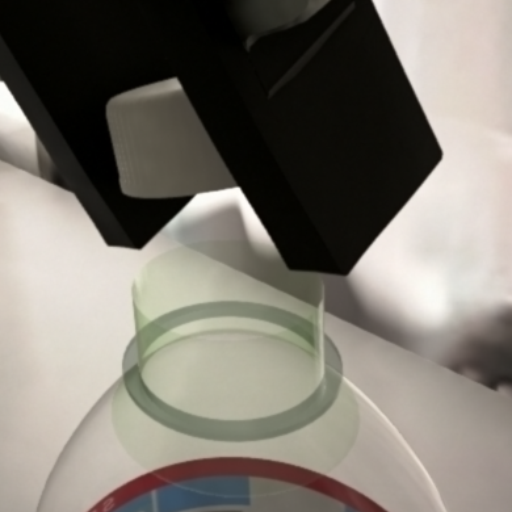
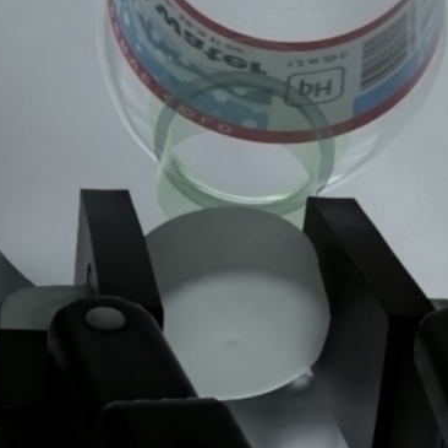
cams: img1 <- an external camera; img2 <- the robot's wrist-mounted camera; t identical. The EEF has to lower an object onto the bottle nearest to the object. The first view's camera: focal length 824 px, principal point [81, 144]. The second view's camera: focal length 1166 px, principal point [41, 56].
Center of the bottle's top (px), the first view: [229, 357]
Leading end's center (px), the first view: [232, 165]
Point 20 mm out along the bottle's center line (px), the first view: [223, 221]
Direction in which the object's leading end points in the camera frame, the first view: [0.23, 0.97, 0.11]
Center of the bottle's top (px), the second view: [242, 150]
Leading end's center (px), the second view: [219, 277]
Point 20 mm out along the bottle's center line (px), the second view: [225, 234]
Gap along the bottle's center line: 26.6 mm
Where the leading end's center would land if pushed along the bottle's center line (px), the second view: [241, 162]
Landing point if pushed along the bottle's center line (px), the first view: [239, 349]
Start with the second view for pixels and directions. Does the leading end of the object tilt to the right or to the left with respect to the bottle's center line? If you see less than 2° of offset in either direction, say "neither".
Left
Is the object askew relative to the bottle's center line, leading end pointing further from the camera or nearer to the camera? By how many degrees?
Nearer, 3°
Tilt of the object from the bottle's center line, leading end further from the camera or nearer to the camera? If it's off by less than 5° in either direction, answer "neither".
neither
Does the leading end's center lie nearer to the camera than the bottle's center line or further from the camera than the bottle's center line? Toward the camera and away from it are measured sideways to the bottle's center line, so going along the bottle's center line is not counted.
Further
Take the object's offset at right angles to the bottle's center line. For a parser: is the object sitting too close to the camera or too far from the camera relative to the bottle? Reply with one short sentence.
It is too far from the camera.
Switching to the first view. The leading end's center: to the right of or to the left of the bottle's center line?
Right
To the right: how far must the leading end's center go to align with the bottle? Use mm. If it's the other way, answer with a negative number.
-1.3
